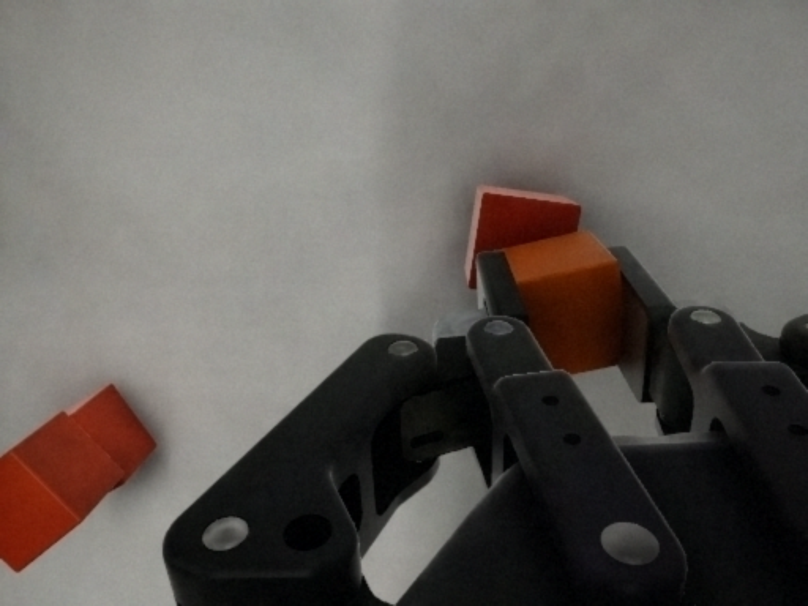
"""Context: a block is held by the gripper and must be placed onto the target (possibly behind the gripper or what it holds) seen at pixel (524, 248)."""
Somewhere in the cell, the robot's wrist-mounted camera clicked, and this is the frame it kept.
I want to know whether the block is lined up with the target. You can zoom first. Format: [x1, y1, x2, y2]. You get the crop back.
[450, 150, 740, 440]
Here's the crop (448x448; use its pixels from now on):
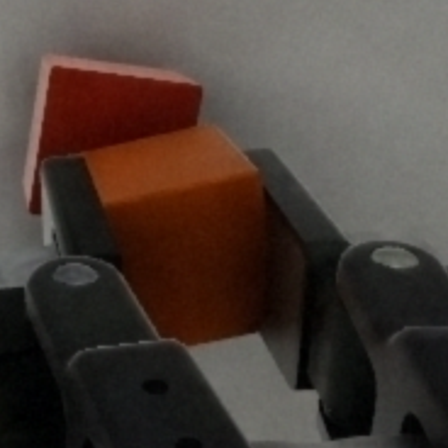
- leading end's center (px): [148, 210]
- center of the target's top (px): [115, 151]
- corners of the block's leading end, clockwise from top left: [58, 156], [215, 120], [235, 262], [86, 294]
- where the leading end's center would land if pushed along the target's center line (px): [145, 205]
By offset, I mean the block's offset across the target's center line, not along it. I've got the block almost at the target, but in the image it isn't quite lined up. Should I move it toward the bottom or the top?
top
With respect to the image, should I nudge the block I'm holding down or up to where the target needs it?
up
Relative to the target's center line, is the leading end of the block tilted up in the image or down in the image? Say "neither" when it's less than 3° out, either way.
up
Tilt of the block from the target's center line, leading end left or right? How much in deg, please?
left, 3°
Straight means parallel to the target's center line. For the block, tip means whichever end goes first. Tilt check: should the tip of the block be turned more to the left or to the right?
right
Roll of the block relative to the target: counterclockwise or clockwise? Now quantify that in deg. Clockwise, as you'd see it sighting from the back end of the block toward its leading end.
counterclockwise, 21°
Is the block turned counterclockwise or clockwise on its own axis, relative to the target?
counterclockwise
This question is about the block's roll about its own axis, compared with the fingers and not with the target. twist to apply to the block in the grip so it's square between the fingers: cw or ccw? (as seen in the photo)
cw
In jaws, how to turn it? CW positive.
+11°
